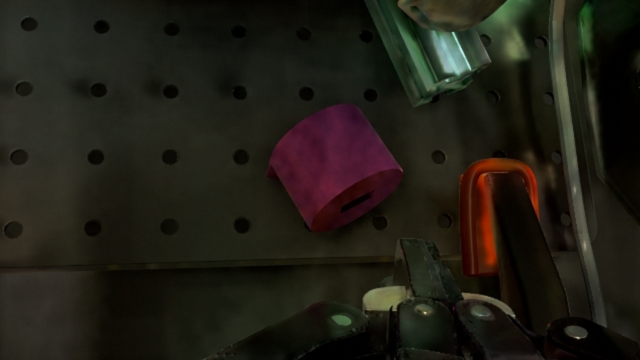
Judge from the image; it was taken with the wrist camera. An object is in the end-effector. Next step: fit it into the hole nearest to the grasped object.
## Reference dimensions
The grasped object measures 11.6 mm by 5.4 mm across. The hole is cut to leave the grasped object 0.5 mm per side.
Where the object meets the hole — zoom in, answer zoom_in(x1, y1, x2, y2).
zoom_in(290, 150, 450, 310)
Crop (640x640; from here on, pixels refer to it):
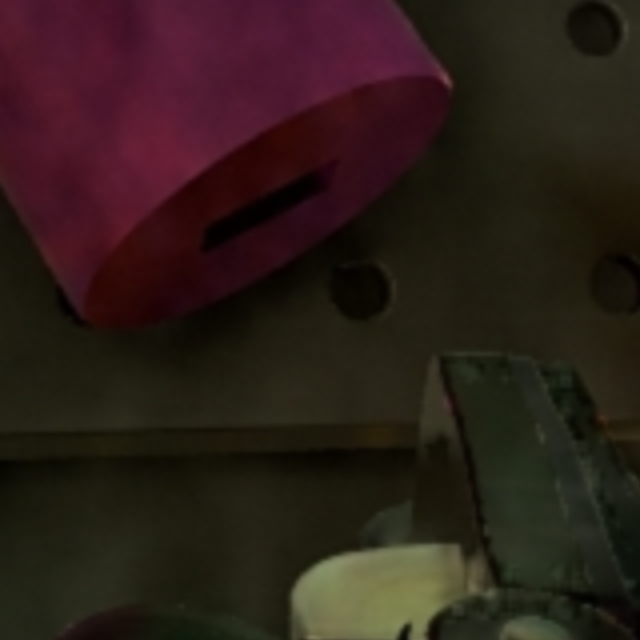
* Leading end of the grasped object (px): [397, 518]
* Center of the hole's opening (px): [269, 206]
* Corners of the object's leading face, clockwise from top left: [347, 522], [458, 477], [446, 515], [336, 559]
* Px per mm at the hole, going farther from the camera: 3.5
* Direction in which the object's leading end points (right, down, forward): [-0.44, -0.70, 0.57]
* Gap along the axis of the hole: 27.2 mm
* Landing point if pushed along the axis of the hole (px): [215, 231]
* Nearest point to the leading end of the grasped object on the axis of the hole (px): [452, 489]
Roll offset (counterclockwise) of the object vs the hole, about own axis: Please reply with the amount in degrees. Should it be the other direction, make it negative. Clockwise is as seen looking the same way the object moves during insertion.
-8
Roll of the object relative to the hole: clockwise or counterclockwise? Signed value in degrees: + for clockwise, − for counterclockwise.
8
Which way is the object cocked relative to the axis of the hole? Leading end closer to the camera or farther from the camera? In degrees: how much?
14° farther
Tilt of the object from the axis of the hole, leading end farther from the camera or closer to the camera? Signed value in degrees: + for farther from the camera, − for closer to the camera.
14
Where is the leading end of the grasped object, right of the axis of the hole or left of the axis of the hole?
Left
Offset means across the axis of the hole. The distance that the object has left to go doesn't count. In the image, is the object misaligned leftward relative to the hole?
Yes
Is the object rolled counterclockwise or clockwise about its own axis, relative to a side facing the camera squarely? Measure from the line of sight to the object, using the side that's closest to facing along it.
Clockwise
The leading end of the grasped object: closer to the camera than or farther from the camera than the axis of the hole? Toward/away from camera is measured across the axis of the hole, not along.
Closer
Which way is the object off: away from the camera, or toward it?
toward
